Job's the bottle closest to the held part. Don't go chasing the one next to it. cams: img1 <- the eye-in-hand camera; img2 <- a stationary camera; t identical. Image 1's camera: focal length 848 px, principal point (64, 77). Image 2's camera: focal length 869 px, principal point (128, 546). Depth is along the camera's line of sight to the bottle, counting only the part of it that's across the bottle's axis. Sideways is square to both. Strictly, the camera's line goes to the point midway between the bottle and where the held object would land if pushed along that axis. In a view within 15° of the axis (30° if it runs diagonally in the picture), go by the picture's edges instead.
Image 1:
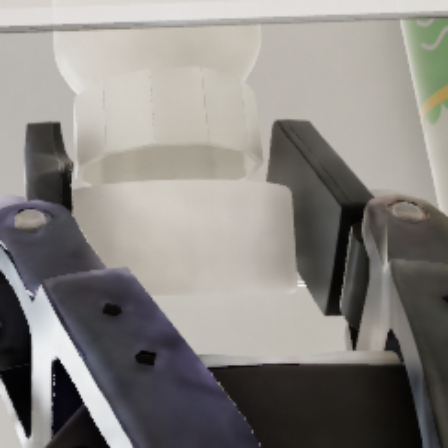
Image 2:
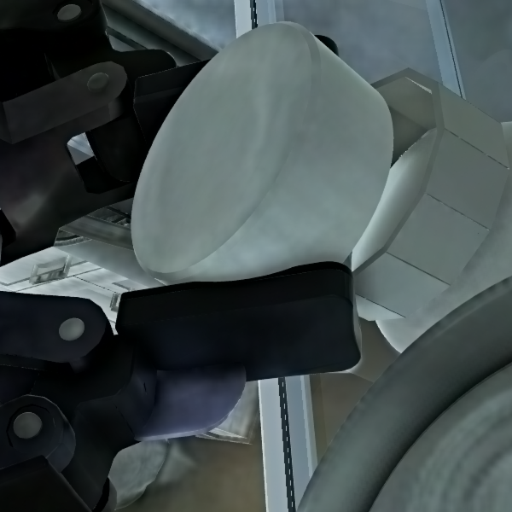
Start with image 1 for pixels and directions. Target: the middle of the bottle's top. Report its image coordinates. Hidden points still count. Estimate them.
(167, 172)

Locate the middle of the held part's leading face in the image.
(171, 194)

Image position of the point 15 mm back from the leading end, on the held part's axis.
(175, 275)

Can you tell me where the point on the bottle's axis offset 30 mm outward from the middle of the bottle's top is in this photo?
(179, 325)

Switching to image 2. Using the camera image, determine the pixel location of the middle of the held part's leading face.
(287, 206)

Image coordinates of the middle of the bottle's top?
(354, 183)

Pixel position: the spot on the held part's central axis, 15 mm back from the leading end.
(226, 162)

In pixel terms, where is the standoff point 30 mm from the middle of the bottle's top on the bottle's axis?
(211, 103)

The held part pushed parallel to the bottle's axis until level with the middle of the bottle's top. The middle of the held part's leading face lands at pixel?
(318, 222)

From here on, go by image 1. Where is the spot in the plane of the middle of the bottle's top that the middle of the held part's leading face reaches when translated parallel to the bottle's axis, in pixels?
(168, 159)

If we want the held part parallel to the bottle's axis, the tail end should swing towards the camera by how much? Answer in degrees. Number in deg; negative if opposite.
8

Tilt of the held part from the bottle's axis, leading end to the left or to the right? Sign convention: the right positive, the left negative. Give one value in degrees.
2

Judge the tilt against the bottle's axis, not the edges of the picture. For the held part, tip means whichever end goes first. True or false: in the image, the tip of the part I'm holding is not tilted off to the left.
True

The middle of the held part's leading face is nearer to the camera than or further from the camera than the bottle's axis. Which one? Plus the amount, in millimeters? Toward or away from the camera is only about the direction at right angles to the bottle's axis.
nearer, 9.3 mm

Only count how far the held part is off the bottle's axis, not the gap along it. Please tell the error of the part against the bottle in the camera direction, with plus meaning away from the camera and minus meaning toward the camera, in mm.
-9.3 mm

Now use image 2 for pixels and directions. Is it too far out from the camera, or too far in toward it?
Too far out from the camera, 4.4 mm.

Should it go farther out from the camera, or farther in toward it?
Farther in toward the camera, 4.4 mm.
